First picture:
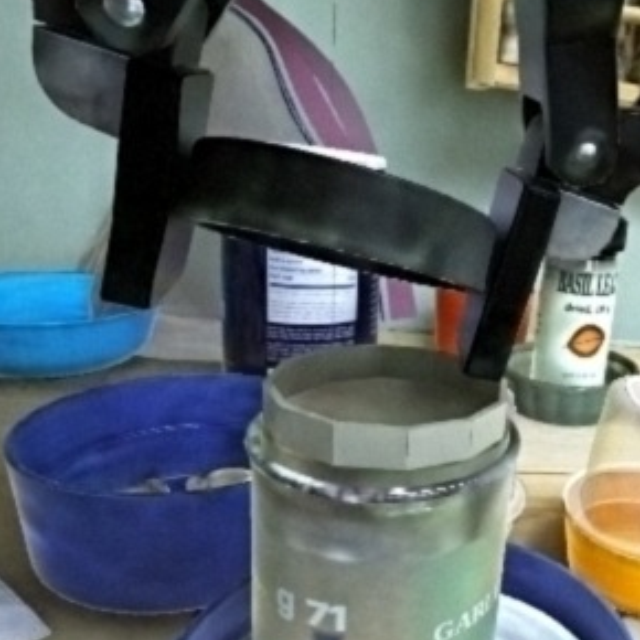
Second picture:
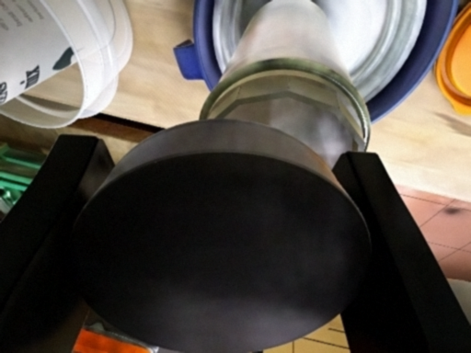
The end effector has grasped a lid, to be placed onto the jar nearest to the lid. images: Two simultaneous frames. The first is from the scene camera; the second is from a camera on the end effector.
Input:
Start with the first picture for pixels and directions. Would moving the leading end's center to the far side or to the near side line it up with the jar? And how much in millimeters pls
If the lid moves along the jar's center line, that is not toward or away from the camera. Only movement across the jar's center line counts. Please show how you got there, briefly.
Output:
The first picture: leading end at [339, 259], jar at [393, 380]
The second picture: leading end at [223, 233], jar at [276, 168]
Let g be the gap along the axis, d the offset away from the first picture's camera, and s the offset to the right in the first picture
s ≈ -9.9 mm
In the first picture it looks 20.4 mm out along the axis: 0.94 g + 0.35 d + 0.01 s = 20.4
In the second picture it looks 14.5 mm out along the axis: 0.67 g - 0.73 d + 0.11 s = 14.5
Solving: g = 22.2 mm, d = -1.0 mm
=> Far side, 1.0 mm
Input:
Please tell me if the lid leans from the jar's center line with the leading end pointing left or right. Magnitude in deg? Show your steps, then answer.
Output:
Leading end at [339, 259]
10 mm back along its center line: [352, 203]
If it were straight, that would be at [341, 201]
The difference has a component of 11.1 px right
At about 6.25 px/mm, that's 11.1 / 6.25 = 1.8 mm
Its back end leans asin(1.8 / 10) = 10° that way, so its leading end points left
=> Left, 10 deg
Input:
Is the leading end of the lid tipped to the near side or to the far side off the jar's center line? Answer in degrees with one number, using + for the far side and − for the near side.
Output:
-15
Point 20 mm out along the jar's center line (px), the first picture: [398, 275]
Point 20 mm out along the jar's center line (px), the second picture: [271, 231]
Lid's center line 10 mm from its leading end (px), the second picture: [223, 273]
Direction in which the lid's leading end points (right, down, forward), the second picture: [-0.04, -0.51, 0.86]
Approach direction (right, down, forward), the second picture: [0.17, -0.69, 0.70]
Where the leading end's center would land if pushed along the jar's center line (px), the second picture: [240, 164]
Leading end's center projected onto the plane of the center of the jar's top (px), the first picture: [336, 380]
